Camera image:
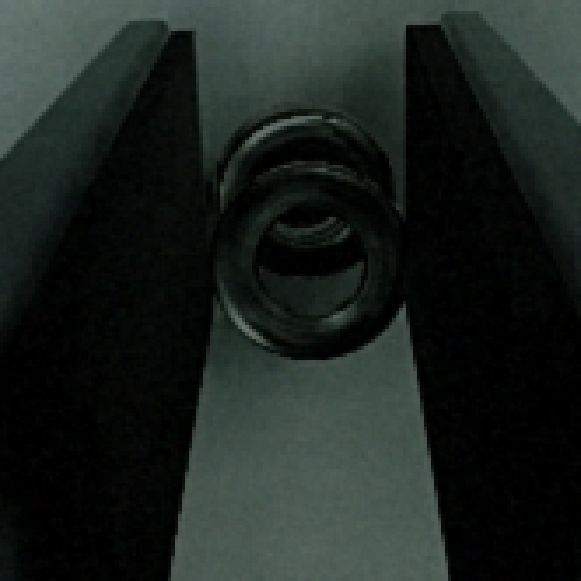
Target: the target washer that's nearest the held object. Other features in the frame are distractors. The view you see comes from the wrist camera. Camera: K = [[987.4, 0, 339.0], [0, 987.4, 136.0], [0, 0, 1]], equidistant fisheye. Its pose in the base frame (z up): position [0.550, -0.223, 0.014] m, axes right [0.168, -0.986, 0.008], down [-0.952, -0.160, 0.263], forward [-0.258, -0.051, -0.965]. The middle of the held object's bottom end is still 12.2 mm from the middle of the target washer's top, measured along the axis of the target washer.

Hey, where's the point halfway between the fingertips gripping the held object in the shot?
[308, 170]
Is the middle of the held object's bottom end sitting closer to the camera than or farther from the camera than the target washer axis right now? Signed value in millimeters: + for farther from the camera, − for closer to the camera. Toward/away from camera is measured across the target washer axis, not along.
2
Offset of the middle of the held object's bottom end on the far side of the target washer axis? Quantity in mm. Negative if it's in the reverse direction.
2
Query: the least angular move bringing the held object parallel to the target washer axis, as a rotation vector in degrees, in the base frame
[1, -10, 0]
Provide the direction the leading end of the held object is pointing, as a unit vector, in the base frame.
[-0.18, -0.02, -0.98]
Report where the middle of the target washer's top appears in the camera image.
[305, 198]
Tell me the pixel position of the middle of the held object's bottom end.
[311, 260]
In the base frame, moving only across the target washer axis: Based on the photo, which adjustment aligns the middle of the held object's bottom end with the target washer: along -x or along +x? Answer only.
+x
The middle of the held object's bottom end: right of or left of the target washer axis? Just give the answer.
Right
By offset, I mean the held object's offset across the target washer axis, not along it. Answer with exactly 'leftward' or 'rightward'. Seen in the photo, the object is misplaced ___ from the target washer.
rightward
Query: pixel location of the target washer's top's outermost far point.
[300, 281]
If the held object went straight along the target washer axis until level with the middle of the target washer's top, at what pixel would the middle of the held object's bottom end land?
[313, 218]
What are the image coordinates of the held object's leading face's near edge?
[317, 161]
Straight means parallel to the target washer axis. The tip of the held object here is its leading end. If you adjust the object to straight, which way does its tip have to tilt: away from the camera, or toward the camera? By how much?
Toward the camera, 10 degrees
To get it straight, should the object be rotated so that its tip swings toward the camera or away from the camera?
Toward the camera
